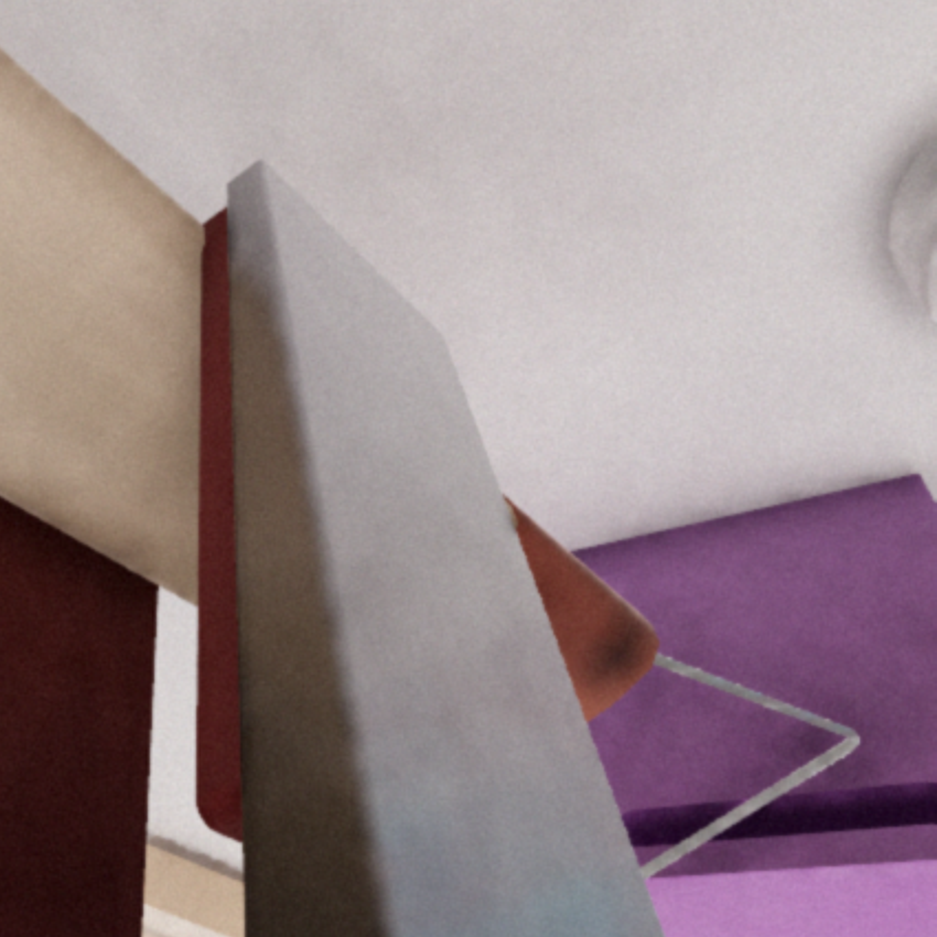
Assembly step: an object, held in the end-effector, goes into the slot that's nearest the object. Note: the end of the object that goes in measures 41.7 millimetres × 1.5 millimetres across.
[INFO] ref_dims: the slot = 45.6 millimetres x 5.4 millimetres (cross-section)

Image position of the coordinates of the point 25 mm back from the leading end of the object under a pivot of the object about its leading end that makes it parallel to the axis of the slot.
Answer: [672, 728]
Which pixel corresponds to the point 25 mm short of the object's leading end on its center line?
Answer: [653, 763]
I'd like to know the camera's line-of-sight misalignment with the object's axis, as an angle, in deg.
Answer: 23
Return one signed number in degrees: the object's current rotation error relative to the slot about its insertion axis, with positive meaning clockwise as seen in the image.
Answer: -20
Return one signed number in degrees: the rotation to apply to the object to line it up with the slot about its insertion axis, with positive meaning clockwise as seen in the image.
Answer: 20
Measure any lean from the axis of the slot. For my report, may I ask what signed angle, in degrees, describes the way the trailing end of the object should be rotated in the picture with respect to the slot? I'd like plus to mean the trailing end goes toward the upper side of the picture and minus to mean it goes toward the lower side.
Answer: +7°
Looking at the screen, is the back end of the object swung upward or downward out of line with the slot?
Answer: downward
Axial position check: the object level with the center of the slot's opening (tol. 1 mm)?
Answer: no
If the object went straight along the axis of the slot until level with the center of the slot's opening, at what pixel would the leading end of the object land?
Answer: [750, 846]
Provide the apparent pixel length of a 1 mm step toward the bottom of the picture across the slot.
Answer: 7.9
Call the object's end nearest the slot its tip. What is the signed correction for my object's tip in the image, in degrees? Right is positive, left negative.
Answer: -9°
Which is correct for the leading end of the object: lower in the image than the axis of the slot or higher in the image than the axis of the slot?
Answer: lower
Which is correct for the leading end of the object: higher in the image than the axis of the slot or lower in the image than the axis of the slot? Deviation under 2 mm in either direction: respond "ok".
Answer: lower
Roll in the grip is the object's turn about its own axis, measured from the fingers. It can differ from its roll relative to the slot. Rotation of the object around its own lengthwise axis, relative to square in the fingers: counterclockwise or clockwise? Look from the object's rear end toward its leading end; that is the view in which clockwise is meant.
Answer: counterclockwise
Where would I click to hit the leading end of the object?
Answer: [733, 820]
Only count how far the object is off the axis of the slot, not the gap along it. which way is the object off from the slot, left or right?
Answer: left
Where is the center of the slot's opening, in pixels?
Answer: [775, 816]
